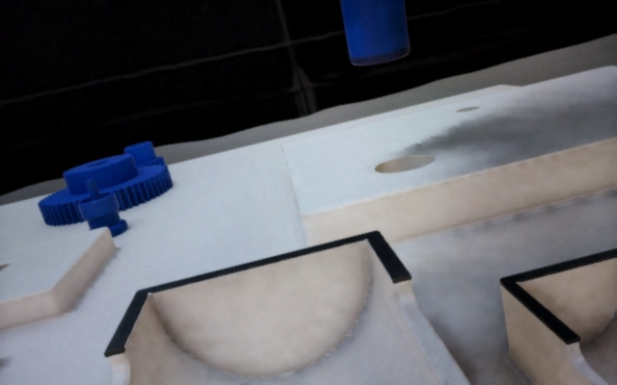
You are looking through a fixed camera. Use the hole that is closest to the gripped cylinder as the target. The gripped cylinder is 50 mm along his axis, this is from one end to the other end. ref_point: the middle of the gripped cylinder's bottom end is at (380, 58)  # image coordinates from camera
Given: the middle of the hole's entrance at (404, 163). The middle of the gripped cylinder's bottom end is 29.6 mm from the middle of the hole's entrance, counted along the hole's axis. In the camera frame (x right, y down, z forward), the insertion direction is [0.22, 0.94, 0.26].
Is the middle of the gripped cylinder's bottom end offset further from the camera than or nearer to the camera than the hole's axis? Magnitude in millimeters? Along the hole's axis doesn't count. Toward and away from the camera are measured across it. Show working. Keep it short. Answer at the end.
Leading end at (380, 58), hole at (404, 163)
Gap along the axis ≈ 29.6 mm
Pushed straight in, it lands at (399, 162)
Its miss has a component of 2.0 px further from the camera
Scale that way ≈ 0.86 px/mm
Offset = 2.0 / 0.86 = 2.3 mm
=> further, 2.3 mm

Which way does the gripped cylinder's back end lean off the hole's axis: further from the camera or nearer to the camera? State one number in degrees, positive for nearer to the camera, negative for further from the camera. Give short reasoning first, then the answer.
If it were straight, the gripped cylinder would be seen about 88° from end-on
It's seen about 80° from end-on
Its back end leans 88 - 80 = 8° nearer to the camera, so its leading end points further from the camera
=> 8

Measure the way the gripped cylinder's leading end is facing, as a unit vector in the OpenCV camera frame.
[0.20, 0.90, 0.39]

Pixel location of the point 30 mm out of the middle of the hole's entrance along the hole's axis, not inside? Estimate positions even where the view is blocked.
(384, 55)

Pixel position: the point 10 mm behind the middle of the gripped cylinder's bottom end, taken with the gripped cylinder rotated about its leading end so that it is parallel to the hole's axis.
(373, 20)
